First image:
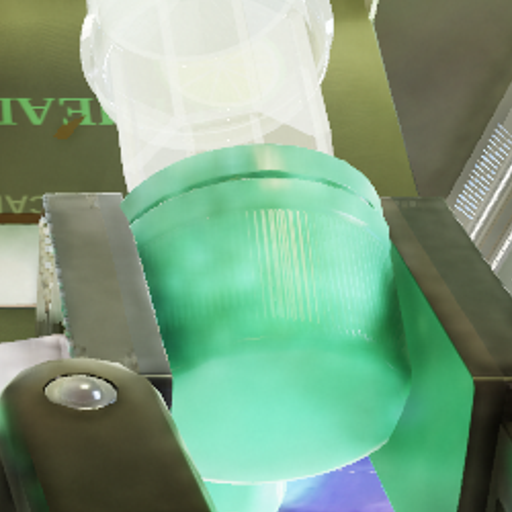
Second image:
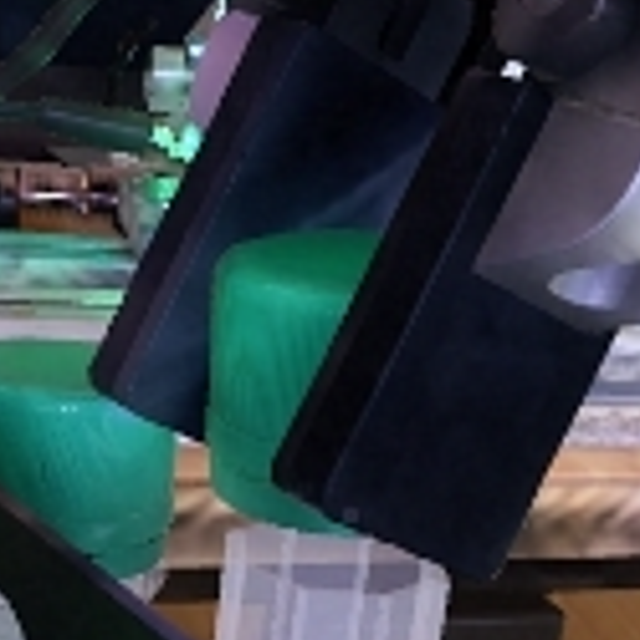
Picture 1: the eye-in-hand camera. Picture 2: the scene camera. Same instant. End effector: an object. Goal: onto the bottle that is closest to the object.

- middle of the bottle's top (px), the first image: (230, 179)
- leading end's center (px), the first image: (242, 228)
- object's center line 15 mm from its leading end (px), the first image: (261, 363)
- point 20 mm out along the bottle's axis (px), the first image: (259, 341)
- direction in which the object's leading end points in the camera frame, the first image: [0.00, -0.82, 0.58]
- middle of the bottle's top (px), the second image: (337, 556)
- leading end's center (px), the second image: (351, 485)
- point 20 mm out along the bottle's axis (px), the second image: (366, 344)
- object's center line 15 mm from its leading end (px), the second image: (360, 324)
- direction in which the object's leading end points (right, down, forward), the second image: [-0.06, 0.94, 0.35]
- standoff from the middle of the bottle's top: 7 mm
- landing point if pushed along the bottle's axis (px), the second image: (341, 556)
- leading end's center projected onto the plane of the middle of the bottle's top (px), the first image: (233, 176)
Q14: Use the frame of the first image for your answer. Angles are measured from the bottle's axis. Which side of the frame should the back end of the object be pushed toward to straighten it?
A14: Right
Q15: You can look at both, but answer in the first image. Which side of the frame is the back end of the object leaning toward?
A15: Left
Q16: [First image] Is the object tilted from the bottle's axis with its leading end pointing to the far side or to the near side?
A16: near side
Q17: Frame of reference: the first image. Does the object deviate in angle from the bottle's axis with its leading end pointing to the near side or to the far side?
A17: near side
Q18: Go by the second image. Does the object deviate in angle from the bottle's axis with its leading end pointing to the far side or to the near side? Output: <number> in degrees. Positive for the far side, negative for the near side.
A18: 3
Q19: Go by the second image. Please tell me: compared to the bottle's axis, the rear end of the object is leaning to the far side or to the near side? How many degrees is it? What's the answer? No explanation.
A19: near side, 3 deg
